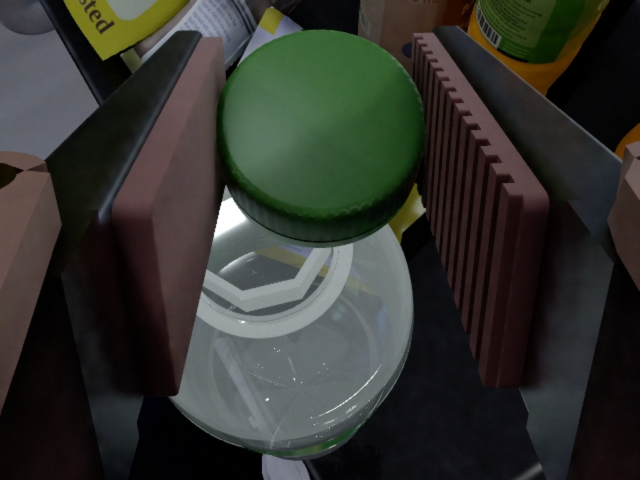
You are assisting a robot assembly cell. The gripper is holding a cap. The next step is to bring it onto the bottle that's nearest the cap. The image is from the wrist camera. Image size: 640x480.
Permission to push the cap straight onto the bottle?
No. Shift the cap 0.0111 m left and 0.0070 m towards the camera. Then slide it straight on.
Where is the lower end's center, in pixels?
(319, 154)
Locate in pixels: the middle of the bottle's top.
(255, 225)
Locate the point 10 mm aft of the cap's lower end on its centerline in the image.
(320, 123)
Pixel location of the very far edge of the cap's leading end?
(307, 69)
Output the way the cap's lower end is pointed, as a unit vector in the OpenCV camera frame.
[-0.01, 0.31, 0.95]
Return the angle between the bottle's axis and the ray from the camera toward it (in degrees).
20 deg
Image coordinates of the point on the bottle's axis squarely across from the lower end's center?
(250, 207)
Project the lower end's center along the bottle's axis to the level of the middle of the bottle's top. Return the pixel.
(320, 175)
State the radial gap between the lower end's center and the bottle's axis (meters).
0.0131 m
